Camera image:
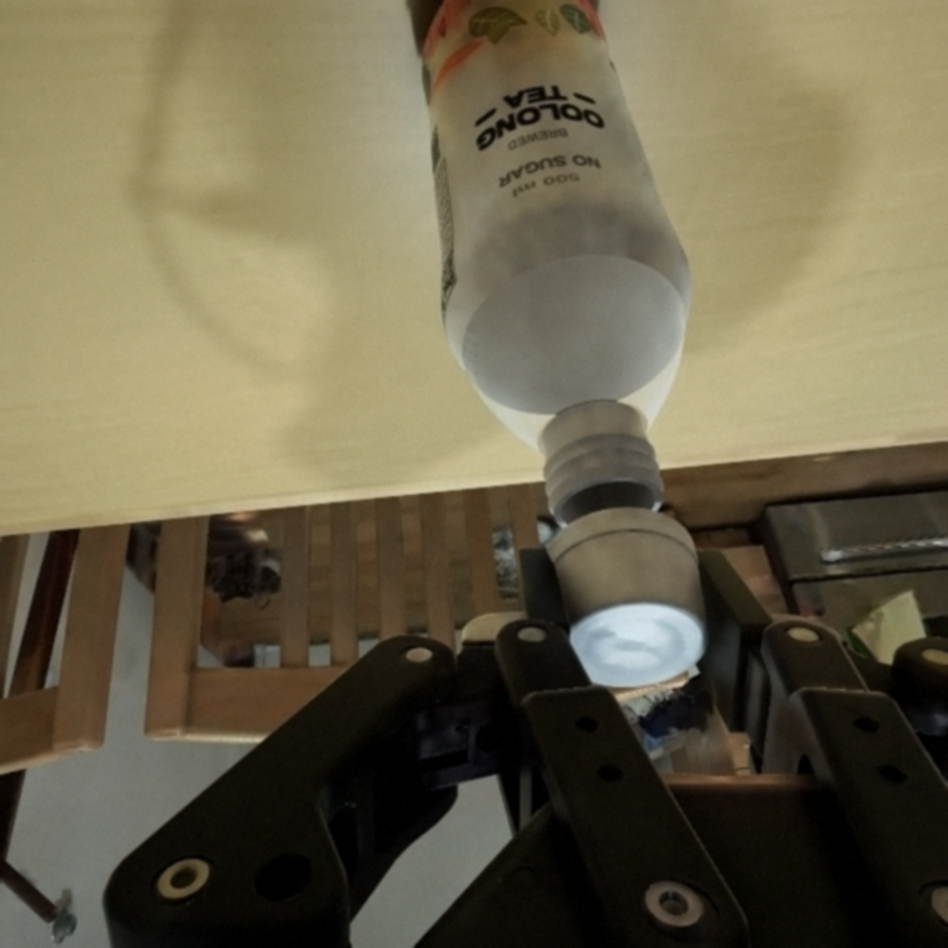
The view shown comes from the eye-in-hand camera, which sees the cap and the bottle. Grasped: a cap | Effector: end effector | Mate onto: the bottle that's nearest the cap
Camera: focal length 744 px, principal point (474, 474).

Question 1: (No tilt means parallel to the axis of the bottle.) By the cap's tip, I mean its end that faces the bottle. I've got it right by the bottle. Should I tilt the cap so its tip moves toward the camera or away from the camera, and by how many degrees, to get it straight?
Tip toward the camera, 15°
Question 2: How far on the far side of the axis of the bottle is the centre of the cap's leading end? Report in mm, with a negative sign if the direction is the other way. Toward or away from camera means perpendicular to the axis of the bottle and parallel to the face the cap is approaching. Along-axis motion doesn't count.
1
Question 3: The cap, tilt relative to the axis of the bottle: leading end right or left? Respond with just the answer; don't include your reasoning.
Right
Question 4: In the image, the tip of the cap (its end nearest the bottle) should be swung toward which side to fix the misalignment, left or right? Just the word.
left
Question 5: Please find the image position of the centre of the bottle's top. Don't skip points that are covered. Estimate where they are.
(607, 507)
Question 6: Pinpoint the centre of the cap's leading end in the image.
(618, 559)
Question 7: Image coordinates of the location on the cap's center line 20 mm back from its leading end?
(631, 634)
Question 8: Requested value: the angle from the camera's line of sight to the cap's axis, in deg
49 degrees
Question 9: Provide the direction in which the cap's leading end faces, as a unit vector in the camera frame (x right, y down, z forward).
[0.01, -0.66, 0.75]
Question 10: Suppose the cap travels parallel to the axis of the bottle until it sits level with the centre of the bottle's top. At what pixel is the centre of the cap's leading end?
(607, 509)
